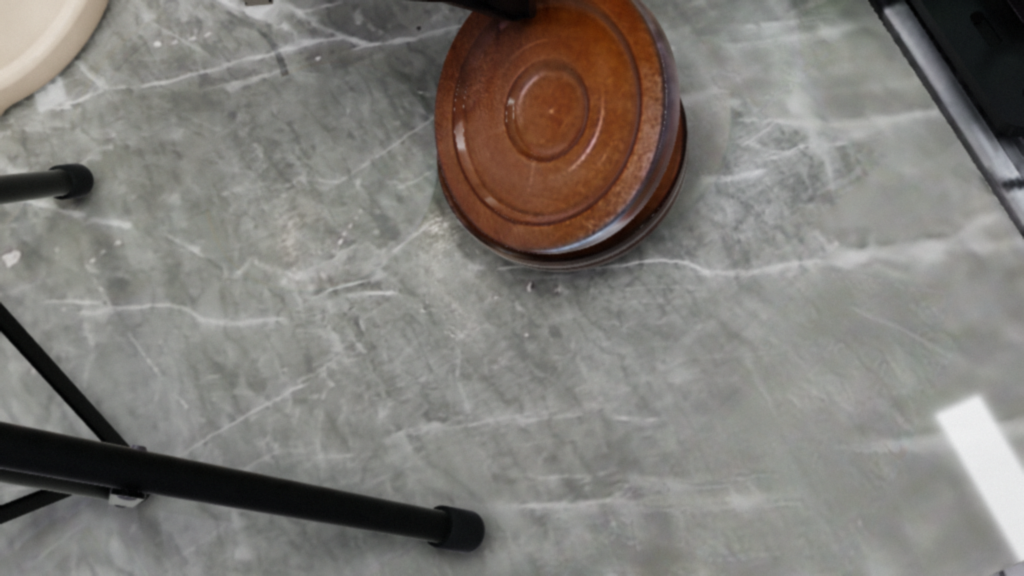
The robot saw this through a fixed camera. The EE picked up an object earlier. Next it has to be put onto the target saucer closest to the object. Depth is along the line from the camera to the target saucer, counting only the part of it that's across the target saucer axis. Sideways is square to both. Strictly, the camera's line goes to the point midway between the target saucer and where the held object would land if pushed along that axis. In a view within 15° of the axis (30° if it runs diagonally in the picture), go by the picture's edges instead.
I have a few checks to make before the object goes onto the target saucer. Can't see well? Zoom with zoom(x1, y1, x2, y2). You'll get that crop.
zoom(330, 0, 890, 560)
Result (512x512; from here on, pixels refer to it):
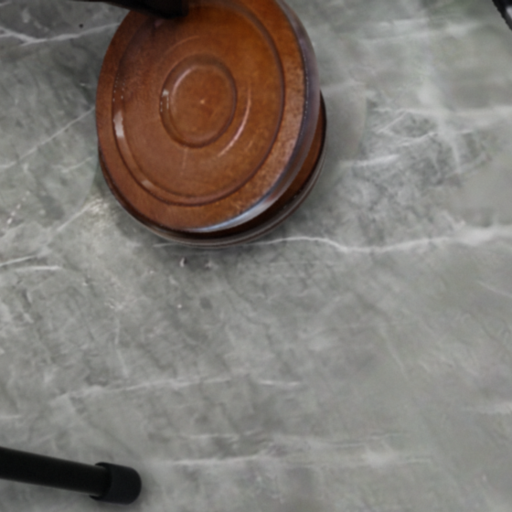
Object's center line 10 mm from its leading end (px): x=195, y=101
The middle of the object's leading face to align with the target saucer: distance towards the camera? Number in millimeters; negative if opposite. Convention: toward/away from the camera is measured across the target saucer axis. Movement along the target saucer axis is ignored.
-10.0
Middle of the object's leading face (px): x=208, y=104
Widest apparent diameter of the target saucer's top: 234 px
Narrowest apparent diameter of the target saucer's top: 208 px
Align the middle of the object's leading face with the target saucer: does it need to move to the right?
No
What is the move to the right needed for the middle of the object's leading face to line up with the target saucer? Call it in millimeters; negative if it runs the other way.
-4.4
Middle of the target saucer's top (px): x=208, y=128
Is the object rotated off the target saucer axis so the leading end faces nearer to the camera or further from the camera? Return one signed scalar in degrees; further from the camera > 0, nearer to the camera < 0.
6
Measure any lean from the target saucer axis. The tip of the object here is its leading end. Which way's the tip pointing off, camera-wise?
Away from the camera.
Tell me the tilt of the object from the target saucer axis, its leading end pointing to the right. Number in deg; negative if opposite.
28
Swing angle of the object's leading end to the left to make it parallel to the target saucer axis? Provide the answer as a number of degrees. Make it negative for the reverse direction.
28
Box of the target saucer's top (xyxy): [96, 25, 325, 239]
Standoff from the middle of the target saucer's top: 41.2 mm
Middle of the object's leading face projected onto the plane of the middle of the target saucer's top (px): x=224, y=141
